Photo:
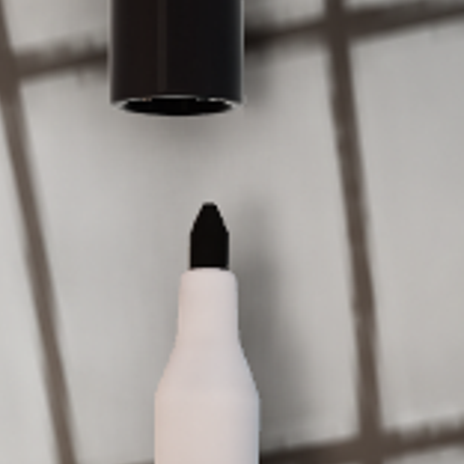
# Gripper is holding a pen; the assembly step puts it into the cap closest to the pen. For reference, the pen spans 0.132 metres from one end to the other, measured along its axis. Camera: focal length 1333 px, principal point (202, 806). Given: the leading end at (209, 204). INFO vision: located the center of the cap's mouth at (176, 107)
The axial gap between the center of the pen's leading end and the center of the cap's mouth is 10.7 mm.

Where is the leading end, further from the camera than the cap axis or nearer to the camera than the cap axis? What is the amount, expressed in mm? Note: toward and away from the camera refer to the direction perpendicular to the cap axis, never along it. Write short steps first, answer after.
Leading end at (209, 204), cap at (176, 107)
Gap along the axis ≈ 10.7 mm
Pushed straight in, it lands at (209, 93)
Its miss has a component of 14.1 px nearer to the camera
Scale that way ≈ 1.47 px/mm
Offset = 14.1 / 1.47 = 9.6 mm
=> 9.6 mm nearer
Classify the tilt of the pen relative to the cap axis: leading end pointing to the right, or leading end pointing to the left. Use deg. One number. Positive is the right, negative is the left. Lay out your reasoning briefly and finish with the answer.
Leading end at (209, 204)
20 mm back along its center line: (207, 397)
If it were straight, that would be at (208, 398)
The difference has a component of 1.7 px to the left
At about 8.96 px/mm, that's 1.7 / 8.96 = 0.2 mm
Its rear end leans asin(0.2 / 20) = 1° that way, so its leading end points to the right
=> 1
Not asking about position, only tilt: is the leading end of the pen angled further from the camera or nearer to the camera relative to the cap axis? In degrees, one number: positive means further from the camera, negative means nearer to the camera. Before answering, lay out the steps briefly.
If it were straight, the pen would be seen about 86° from end-on
It's seen about 76° from end-on
Its rear end leans 86 - 76 = 10° nearer to the camera, so its leading end points further from the camera
=> 10
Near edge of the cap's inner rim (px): (176, 98)
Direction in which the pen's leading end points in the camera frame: [0.01, -0.99, -0.17]
